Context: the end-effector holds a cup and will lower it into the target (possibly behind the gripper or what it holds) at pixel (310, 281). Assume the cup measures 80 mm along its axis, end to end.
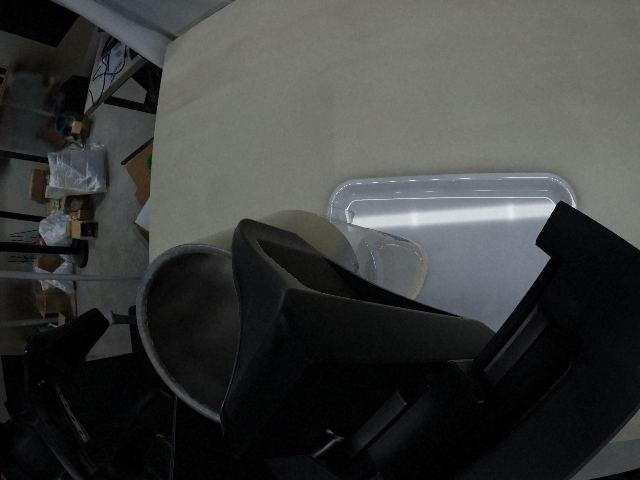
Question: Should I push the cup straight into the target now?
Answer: Not yet. Swing the cup's back end 16 degrees toward the top of the picture and 12 degrees further from the camera, pivoting on its leading end. Move the cup 4.5 mm toward the bottom of the picture and 2.1 mm further from the camera. Then slide it straight in.
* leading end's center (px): (294, 275)
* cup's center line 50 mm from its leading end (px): (252, 313)
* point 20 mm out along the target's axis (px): (291, 284)
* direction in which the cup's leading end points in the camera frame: [0.27, -0.21, 0.94]
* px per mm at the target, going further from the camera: 1.5
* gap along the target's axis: 18.6 mm
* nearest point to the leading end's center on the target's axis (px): (292, 284)
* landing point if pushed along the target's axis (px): (313, 273)
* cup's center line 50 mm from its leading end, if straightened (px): (226, 282)
